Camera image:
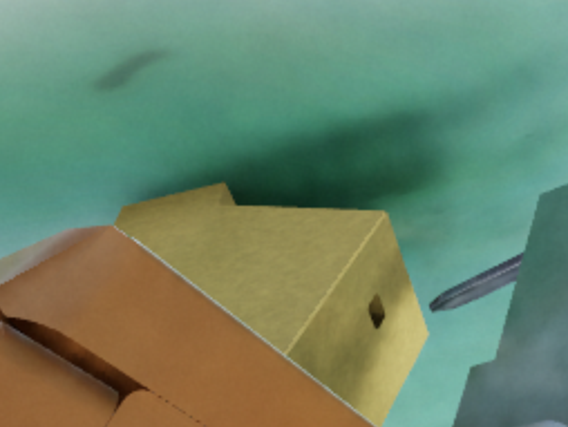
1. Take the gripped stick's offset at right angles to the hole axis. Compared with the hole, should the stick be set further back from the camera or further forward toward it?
Further forward
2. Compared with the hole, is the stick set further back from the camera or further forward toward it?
Further back
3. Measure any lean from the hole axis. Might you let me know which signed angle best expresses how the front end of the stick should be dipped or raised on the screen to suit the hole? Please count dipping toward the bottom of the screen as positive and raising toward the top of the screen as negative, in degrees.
-26.4°
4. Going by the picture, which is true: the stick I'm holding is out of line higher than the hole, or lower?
higher
